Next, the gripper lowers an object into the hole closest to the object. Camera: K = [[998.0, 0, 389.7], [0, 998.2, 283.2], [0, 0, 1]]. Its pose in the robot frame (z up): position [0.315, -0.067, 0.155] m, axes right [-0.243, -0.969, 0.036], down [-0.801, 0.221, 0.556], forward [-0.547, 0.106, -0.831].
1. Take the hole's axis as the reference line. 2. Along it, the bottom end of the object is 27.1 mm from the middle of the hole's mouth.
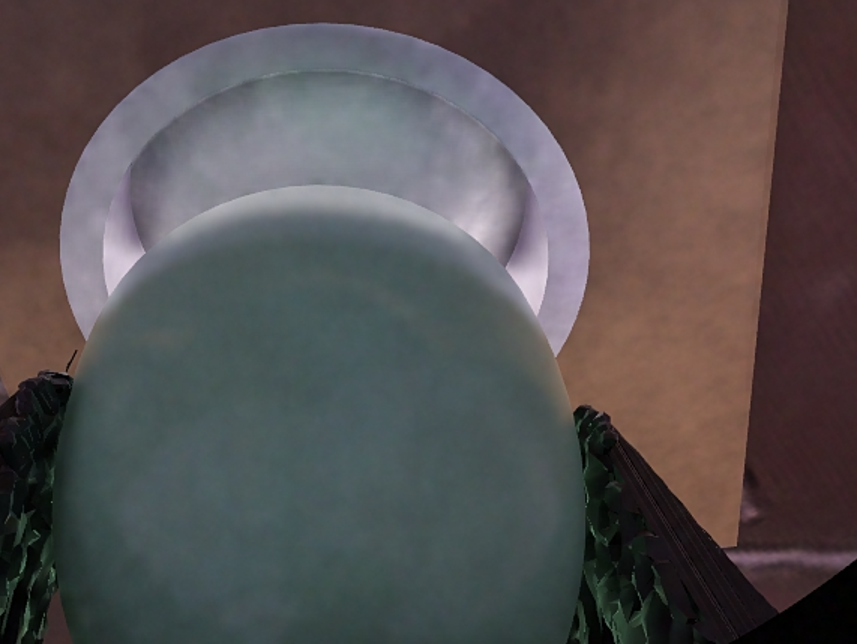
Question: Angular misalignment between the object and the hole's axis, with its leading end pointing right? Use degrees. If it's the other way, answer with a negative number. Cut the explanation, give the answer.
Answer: -2

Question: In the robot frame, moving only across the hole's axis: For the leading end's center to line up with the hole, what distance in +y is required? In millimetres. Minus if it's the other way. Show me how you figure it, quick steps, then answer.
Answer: Move right ≈ 0.5 mm, along [-0.30, -0.95, 0.00]
Move away from the camera ≈ -3.7 mm, along [-0.95, 0.30, 0.00]
y: 0.5 × -0.95 + -3.7 × 0.3 = -1.6 mm
Answer: -1.6

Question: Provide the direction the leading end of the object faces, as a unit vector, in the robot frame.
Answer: [-0.28, 0.12, -0.95]

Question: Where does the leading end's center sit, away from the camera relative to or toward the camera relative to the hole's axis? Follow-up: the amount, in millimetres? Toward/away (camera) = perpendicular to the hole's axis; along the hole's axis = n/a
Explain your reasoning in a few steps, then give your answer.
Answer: Leading end at [320, 419], hole at [328, 278]
Gap along the axis ≈ 27.1 mm
Pushed straight in, it lands at [324, 298]
Its miss has a component of 20.4 px away from the camera
Scale that way ≈ 5.55 px/mm
Offset = 20.4 / 5.55 = 3.7 mm
Answer: away, 3.7 mm

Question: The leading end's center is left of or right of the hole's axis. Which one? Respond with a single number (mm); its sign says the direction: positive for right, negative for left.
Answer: -0.5

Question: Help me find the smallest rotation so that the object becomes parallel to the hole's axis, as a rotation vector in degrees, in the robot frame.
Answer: [-7, -16, 0]

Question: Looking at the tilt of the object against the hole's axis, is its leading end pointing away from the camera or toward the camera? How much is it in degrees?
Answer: away, 18 degrees

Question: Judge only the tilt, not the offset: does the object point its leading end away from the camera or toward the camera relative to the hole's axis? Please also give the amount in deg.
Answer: away, 18 degrees

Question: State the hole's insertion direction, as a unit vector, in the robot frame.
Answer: [0.00, 0.00, -1.00]

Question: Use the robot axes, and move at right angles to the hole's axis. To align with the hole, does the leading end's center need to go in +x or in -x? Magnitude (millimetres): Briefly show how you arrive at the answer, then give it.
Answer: Move right ≈ 0.5 mm, along [-0.30, -0.95, 0.00]
Move away from the camera ≈ -3.7 mm, along [-0.95, 0.30, 0.00]
x: 0.5 × -0.3 + -3.7 × -0.95 = 3.4 mm
Answer: +x, 3.4 mm
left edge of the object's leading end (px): [76, 417]
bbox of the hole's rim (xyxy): [103, 69, 547, 442]
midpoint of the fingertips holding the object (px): [324, 428]
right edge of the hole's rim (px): [546, 285]
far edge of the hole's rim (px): [322, 442]
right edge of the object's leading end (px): [553, 421]
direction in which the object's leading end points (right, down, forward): [-0.08, -0.28, 0.96]
